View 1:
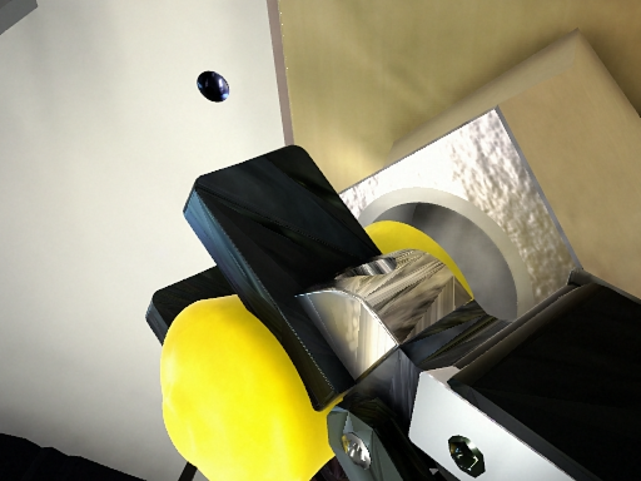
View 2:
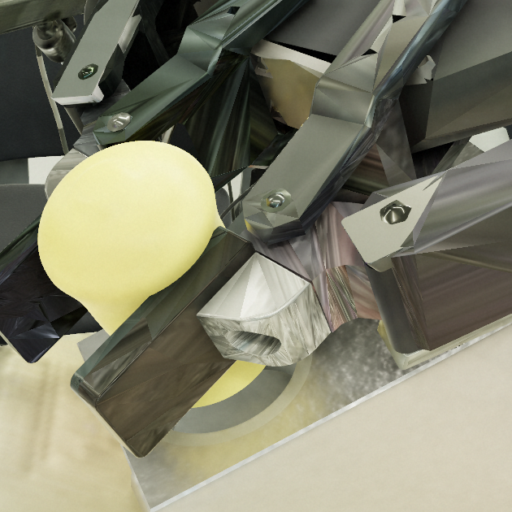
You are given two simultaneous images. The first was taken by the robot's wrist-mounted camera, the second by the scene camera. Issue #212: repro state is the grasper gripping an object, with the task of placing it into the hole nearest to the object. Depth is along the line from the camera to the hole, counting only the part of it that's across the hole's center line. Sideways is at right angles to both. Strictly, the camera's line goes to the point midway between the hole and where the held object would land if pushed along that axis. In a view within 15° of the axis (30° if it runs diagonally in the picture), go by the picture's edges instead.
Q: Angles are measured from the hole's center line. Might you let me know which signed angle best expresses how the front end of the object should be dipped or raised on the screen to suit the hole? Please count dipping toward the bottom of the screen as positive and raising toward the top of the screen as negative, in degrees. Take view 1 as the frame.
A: -8°
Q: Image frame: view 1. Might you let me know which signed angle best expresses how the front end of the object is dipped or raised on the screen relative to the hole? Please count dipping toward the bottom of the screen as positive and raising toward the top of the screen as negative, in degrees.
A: +8°
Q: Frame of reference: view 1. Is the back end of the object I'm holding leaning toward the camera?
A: No.
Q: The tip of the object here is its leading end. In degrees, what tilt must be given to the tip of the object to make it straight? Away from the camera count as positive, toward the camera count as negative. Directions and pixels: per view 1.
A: +8°
